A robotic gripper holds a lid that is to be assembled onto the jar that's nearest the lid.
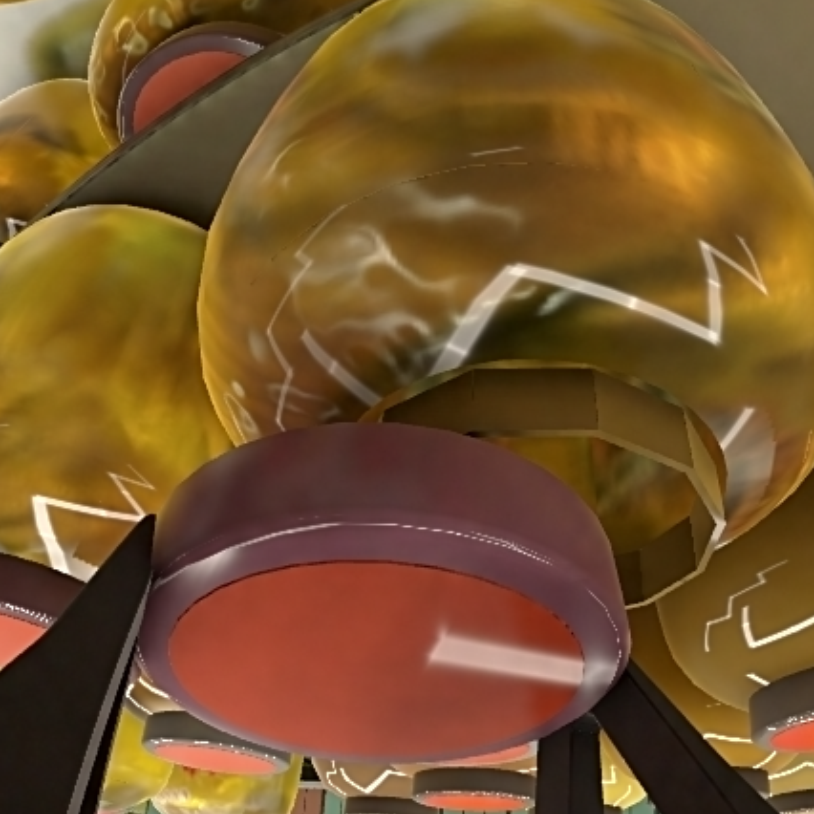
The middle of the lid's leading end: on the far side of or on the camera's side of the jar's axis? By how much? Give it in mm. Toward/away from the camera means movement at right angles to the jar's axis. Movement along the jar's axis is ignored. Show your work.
Leading end at (379, 597), jar at (535, 547)
Gap along the axis ≈ 11.6 mm
Pushed straight on, it lands at (386, 533)
Its miss has a component of 6.6 px towards the camera
Scale that way ≈ 3.09 px/mm
Offset = 6.6 / 3.09 = 2.1 mm
So: camera's side, 2.1 mm
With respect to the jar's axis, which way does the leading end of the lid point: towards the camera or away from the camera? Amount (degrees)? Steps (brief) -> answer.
If it were straight, the lid would be seen about 65° from end-on
It's seen about 57° from end-on
Its tail end leans 65 - 57 = 8° towards the camera, so its leading end points away from the camera
So: away, 8°
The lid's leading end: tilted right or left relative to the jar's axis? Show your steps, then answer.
Leading end at (379, 597)
10 mm back along its center line: (377, 654)
If it were straight, that would be at (373, 658)
The difference has a component of 4.3 px right
At about 6.72 px/mm, that's 4.3 / 6.72 = 0.6 mm
Its tail end leans asin(0.6 / 10) = 3° that way, so its leading end points left
So: left
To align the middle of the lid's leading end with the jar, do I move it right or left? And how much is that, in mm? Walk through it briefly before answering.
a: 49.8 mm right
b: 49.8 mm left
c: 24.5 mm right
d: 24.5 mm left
Leading end at (379, 597), jar at (535, 547)
Gap along the axis ≈ 11.6 mm
Pushed straight on, it lands at (386, 533)
Its miss has a component of 150.7 px left
Scale that way ≈ 6.16 px/mm
Offset = 150.7 / 6.16 = 24.5 mm
So: c
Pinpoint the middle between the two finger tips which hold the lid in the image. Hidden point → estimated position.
(379, 598)
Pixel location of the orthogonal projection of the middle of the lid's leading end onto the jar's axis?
(536, 611)
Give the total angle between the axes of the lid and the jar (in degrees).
9°
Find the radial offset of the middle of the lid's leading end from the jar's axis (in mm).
24.5 mm
